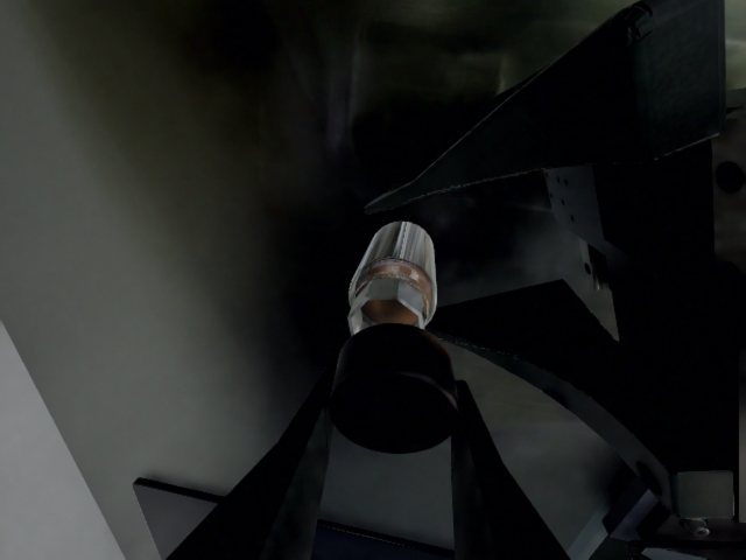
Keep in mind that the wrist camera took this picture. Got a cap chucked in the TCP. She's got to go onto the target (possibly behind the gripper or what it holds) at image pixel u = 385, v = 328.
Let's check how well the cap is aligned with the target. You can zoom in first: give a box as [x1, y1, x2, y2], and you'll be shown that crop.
[290, 230, 510, 450]
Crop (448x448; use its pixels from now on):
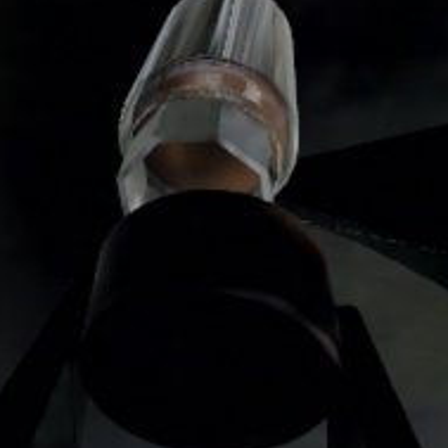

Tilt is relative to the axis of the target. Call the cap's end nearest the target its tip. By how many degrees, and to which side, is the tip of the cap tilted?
5° to the left

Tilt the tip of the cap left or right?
Right

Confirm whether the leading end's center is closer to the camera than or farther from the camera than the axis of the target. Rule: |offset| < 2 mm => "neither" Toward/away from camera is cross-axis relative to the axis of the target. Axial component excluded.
neither

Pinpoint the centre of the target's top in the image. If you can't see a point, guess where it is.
(193, 201)

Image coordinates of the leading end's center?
(211, 277)

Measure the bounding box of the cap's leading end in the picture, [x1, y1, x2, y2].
[98, 188, 328, 351]

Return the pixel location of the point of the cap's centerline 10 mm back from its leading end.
(210, 328)

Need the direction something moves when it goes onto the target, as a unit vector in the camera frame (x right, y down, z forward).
[0.15, -0.42, 0.90]

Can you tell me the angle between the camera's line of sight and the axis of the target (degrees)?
34

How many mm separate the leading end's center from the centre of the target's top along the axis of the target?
21.1 mm

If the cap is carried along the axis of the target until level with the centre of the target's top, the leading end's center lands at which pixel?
(221, 203)
